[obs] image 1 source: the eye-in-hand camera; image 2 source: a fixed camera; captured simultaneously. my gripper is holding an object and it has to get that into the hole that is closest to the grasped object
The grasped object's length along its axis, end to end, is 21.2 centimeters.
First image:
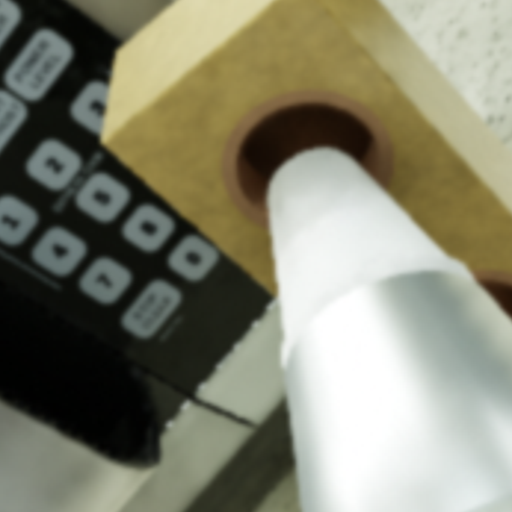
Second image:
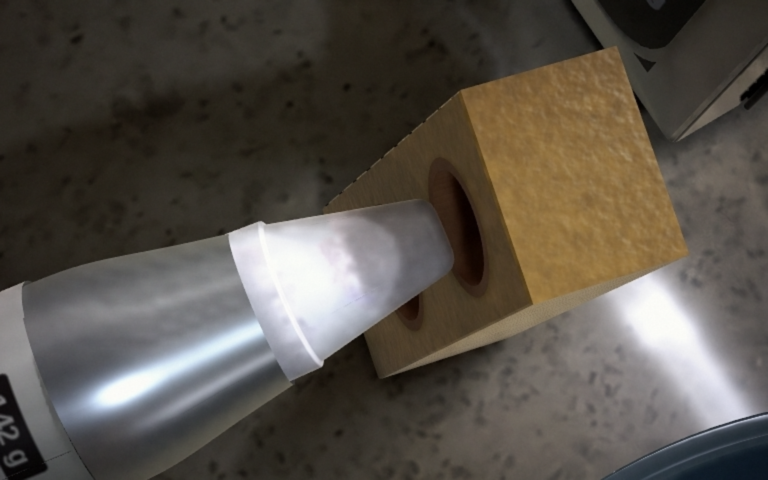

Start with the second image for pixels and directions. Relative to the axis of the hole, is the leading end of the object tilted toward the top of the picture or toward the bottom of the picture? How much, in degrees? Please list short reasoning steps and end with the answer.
Leading end at (444, 231)
50 mm back along its center line: (242, 314)
If it were straight, that would be at (239, 293)
The difference has a component of 21.2 px toward the bottom of the picture
At about 4.45 px/mm, that's 21.2 / 4.45 = 4.8 mm
Its tail end leans asin(4.8 / 50) = 6° that way, so its leading end points toward the top of the picture
Answer: Up, 6 degrees
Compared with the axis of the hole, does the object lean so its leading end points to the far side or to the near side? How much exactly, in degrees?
Near side, 19 degrees
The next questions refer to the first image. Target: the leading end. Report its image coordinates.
(309, 176)
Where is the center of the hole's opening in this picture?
(308, 166)
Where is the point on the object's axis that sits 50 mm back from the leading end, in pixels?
(401, 375)
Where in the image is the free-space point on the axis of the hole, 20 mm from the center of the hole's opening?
(313, 223)
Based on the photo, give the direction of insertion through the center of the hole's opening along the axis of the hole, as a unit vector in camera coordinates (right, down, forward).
[-0.10, -0.63, 0.77]
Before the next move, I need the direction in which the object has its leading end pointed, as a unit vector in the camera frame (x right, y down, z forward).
[-0.35, -0.75, 0.56]
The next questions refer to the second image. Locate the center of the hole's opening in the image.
(458, 227)
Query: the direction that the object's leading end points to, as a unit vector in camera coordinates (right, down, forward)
[0.92, -0.38, -0.04]
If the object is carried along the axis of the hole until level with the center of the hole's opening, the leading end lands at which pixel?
(457, 227)
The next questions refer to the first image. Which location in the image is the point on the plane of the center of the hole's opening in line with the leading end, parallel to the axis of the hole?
(309, 167)
